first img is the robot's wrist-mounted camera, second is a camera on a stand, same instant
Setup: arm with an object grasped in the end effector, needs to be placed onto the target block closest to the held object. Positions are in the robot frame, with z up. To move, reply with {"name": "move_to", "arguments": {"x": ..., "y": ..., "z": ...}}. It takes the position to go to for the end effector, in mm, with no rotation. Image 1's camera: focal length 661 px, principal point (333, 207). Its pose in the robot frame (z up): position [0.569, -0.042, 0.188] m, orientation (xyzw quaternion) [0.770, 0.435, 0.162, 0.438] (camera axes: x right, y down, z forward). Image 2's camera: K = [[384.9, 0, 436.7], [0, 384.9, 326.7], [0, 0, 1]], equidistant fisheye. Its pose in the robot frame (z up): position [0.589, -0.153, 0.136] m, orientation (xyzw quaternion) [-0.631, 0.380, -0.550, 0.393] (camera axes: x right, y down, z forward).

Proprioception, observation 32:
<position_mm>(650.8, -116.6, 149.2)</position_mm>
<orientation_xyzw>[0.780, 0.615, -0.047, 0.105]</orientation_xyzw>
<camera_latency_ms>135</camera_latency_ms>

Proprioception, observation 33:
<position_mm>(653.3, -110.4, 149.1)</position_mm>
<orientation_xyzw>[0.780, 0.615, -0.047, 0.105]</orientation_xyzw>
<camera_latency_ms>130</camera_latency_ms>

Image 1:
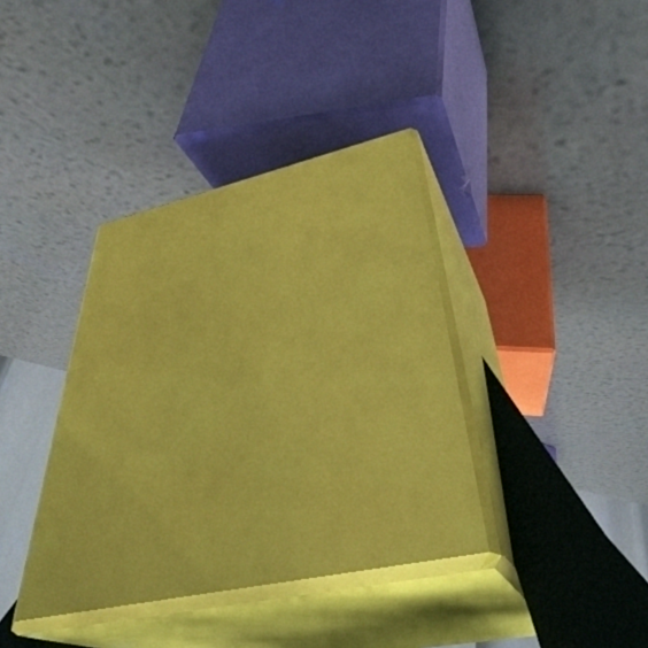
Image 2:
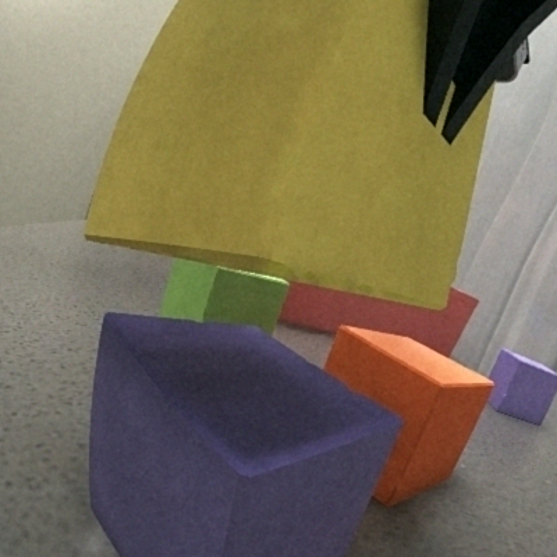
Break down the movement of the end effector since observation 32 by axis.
(2.5, 6.2, -0.1)
